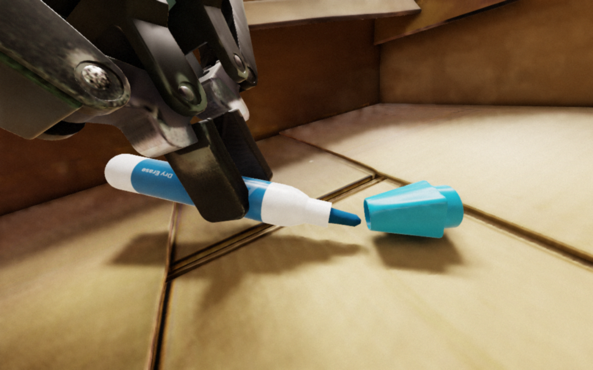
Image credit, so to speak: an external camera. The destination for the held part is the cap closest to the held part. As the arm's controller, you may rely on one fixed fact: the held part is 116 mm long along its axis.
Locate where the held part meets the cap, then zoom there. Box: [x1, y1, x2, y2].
[280, 160, 380, 260]
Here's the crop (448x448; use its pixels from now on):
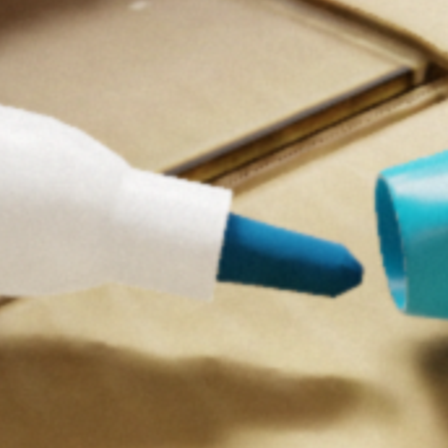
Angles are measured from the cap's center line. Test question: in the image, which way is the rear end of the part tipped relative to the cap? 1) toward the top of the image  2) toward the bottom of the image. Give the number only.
1
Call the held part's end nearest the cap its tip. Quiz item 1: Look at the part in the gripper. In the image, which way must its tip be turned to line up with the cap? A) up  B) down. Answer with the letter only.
A
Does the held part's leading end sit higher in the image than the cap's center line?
No
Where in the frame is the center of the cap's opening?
(390, 242)
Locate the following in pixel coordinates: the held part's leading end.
(362, 275)
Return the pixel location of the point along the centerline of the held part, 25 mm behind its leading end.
(80, 216)
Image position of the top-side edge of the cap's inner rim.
(379, 177)
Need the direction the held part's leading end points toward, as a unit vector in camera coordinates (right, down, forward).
[0.96, 0.18, -0.21]
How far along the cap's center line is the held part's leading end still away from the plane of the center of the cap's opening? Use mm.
2.5 mm
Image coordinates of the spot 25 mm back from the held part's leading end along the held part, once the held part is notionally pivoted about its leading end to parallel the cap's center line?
(75, 303)
